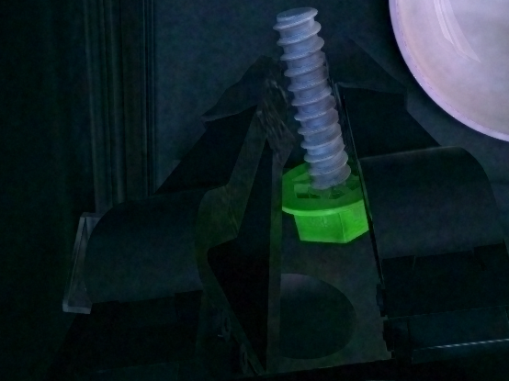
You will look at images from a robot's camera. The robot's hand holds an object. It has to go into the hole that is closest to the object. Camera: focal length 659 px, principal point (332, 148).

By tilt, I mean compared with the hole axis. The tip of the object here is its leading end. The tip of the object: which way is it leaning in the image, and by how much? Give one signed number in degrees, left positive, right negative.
-21°
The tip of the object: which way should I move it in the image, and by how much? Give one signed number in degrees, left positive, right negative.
21°
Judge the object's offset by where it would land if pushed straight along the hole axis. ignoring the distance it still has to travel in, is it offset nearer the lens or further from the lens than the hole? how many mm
further from the lens, 9.7 mm
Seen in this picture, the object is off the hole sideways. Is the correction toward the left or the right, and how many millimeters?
Toward the left, 6.7 mm
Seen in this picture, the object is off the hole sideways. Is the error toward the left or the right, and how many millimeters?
Toward the right, 6.7 mm
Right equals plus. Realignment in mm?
-6.7 mm
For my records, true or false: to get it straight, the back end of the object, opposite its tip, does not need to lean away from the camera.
True
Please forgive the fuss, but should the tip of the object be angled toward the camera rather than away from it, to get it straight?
No
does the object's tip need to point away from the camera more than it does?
yes
